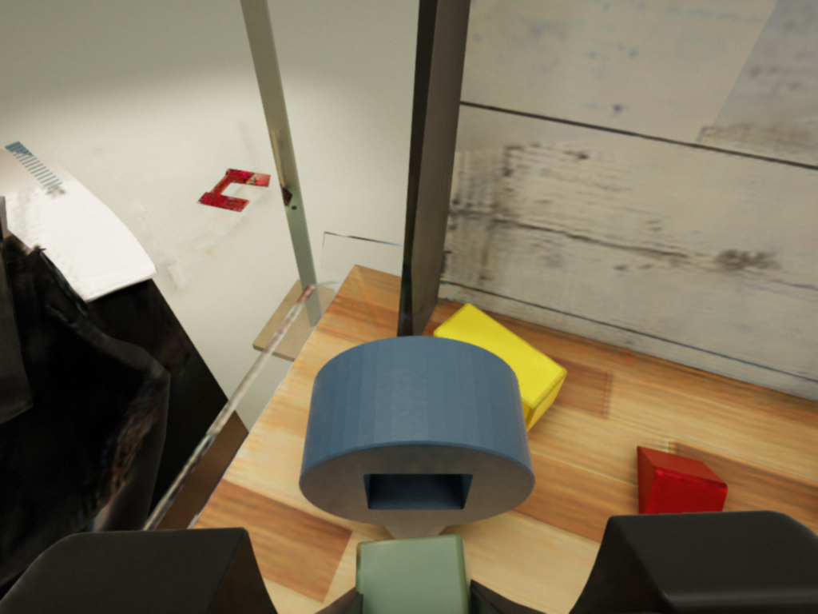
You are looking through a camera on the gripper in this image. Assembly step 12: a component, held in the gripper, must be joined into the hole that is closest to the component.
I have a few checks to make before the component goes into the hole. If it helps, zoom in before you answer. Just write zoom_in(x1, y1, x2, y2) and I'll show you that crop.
zoom_in(310, 414, 510, 614)
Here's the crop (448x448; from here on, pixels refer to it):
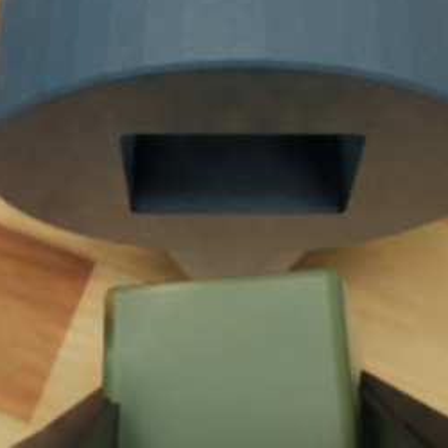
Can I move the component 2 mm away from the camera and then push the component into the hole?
No. Twist the component 11 degrees clockwise, as seen from its rear end. Then make that move, and slide it straight in.
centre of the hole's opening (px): (240, 177)
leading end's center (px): (239, 301)
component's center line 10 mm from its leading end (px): (242, 386)
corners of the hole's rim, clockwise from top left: (116, 133), (367, 133), (345, 214), (131, 214)
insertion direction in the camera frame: [0.00, -0.76, 0.64]
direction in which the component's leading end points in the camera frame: [-0.04, -0.78, 0.62]
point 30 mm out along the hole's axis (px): (242, 416)
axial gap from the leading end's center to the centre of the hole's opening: 17 mm
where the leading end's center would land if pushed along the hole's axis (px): (237, 172)
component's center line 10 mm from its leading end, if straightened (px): (239, 386)
